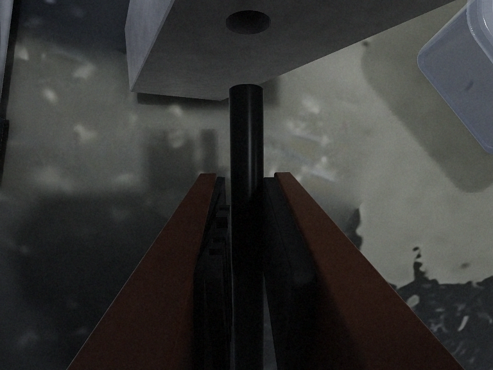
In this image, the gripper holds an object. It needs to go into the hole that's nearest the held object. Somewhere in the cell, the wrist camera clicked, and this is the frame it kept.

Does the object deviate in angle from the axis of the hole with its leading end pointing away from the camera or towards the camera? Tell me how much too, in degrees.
away, 2°

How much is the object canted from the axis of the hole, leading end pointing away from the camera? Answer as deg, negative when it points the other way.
2

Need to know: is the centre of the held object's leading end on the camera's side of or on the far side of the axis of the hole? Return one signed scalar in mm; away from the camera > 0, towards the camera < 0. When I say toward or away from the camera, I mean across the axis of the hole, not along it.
5.9

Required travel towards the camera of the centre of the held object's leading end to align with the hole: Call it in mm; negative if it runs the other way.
5.9

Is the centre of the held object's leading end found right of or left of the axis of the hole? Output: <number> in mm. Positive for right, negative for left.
-0.7
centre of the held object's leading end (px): (246, 88)
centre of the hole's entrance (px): (248, 23)
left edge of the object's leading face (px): (228, 88)
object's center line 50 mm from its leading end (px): (248, 272)
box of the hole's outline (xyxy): [225, 10, 271, 34]
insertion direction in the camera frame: [-0.01, -0.99, -0.15]
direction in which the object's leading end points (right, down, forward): [-0.01, -0.99, -0.12]
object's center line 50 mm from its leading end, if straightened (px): (248, 270)
